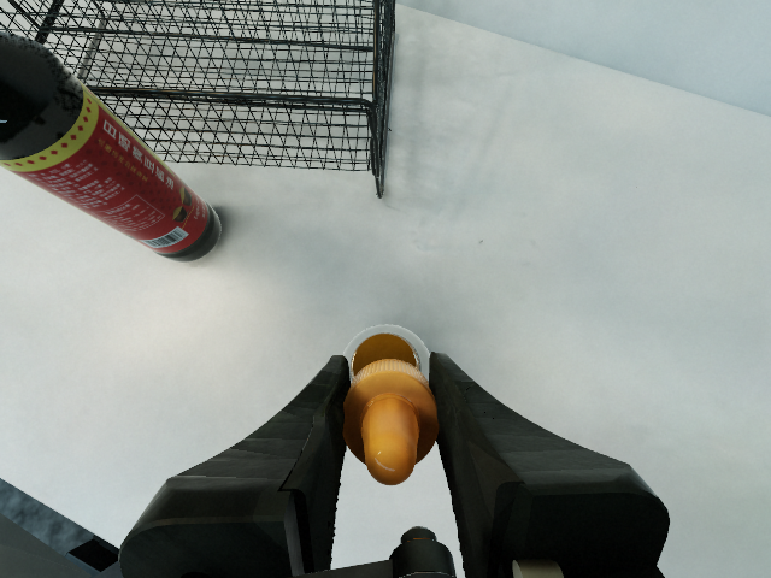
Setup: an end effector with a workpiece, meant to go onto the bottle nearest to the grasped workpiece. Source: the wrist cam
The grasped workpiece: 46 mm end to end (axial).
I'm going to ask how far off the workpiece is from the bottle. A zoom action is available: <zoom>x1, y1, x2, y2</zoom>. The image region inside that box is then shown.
<zoom>250, 260, 480, 490</zoom>
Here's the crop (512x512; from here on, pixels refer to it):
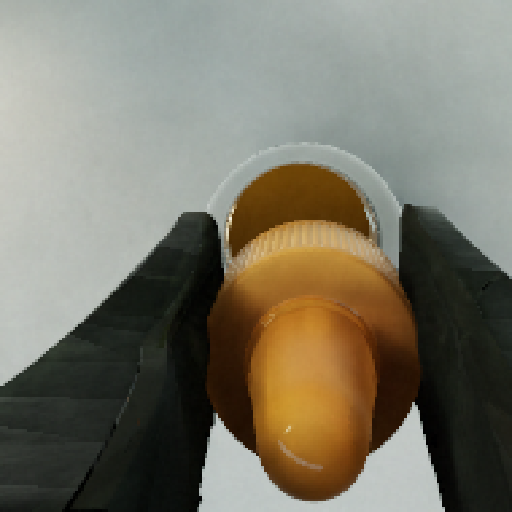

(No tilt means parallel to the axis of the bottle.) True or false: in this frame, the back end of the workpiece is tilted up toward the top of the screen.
False

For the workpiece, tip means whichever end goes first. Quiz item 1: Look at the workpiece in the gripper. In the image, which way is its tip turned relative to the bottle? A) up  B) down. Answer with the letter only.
A

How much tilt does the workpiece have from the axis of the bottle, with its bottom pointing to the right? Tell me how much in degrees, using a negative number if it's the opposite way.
0

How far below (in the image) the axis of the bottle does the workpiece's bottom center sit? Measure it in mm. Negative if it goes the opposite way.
13.4

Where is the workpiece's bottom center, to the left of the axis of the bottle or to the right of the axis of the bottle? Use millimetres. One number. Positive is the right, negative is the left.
2.1

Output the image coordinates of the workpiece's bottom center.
x=311, y=316

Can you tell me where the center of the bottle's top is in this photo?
x=299, y=234

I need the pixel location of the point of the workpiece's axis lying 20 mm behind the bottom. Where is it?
x=312, y=362

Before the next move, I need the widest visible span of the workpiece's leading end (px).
195

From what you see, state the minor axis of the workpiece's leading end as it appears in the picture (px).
192

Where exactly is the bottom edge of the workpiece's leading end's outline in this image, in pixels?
x=311, y=414

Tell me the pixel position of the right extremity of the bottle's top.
x=371, y=234

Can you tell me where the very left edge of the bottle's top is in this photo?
x=228, y=234

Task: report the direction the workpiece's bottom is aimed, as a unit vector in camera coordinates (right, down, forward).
[0.01, 0.04, 1.00]

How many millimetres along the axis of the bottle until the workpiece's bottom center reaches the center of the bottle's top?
Can't tell exactly when looking along the axis: probably 7 to 21 mm. A look from the side would settle it.

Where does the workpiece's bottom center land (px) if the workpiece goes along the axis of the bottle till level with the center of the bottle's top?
x=311, y=312
